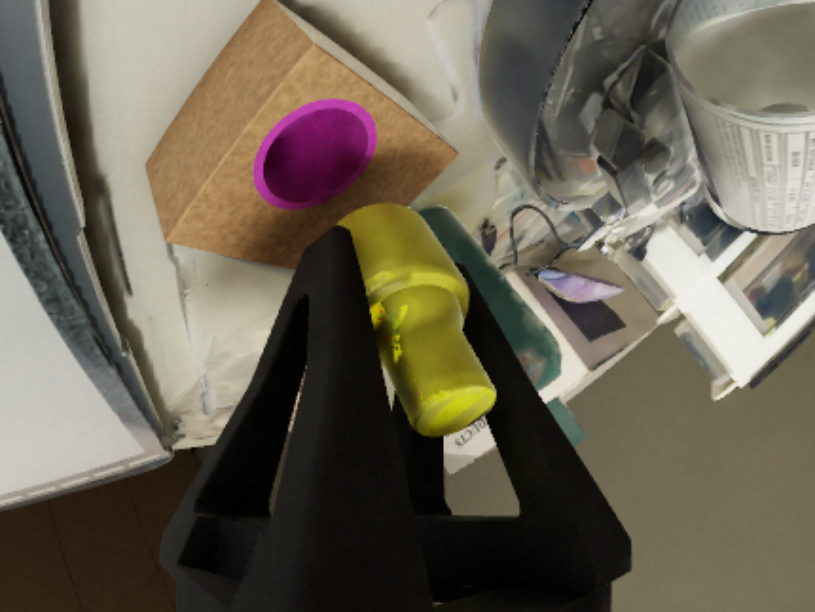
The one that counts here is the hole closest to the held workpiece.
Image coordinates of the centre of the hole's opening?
(316, 158)

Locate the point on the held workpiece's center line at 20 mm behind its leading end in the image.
(401, 307)

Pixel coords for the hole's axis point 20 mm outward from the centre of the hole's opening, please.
(351, 211)

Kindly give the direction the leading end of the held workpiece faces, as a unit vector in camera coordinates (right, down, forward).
[-0.29, -0.59, 0.76]

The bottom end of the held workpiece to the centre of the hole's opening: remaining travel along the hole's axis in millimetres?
25.8 mm

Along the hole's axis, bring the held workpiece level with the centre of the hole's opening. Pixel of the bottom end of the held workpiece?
(329, 185)

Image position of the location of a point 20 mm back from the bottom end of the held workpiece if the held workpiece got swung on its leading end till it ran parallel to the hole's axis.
(417, 318)

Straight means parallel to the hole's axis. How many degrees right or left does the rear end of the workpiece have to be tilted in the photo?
4° right.

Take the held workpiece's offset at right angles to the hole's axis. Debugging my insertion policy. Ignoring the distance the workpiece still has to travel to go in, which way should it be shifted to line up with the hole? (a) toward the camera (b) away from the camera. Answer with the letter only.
a

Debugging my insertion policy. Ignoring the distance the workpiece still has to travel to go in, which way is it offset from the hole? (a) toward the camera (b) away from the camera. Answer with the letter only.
b

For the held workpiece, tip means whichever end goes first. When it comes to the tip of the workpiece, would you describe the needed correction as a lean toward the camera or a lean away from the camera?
Toward

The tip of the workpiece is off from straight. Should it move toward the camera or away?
toward

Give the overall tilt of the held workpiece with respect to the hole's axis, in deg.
21
